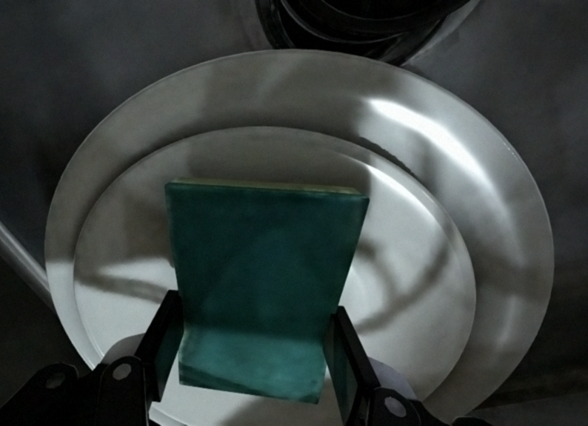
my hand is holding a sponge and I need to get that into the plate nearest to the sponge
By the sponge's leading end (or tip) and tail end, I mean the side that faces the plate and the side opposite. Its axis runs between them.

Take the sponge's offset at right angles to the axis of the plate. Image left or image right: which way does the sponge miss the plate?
Image left
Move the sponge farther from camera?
Yes
